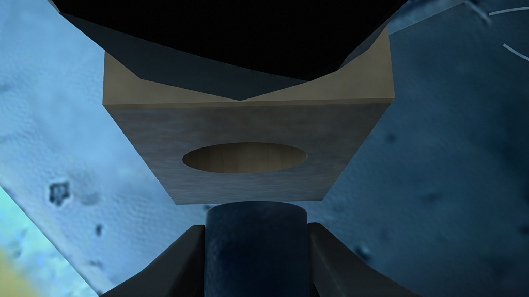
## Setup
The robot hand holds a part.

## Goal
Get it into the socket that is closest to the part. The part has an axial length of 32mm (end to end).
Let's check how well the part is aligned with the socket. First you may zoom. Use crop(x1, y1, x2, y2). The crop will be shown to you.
crop(80, 17, 360, 297)
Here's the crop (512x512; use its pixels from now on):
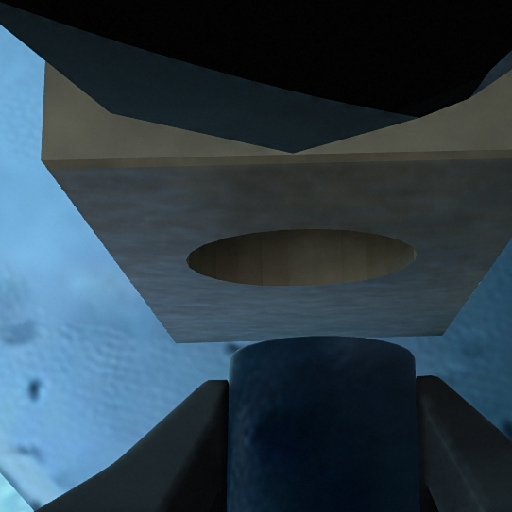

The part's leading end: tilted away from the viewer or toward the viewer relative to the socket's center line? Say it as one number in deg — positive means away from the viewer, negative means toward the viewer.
+4.0

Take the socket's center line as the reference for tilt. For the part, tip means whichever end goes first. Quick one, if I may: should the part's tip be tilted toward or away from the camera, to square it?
Toward

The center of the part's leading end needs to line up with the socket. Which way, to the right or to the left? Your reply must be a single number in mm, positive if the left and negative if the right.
+2.2

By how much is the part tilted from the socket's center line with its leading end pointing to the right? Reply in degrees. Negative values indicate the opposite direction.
+1.4

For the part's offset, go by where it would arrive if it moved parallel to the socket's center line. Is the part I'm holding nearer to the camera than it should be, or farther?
It's farther than it should be.

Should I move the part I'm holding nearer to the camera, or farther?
I should move it nearer.
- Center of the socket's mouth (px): [302, 260]
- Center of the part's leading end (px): [322, 356]
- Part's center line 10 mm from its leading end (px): [322, 434]
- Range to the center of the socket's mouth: 12.9 cm
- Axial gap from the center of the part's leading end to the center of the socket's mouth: 11.0 mm
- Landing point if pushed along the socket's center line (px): [319, 274]
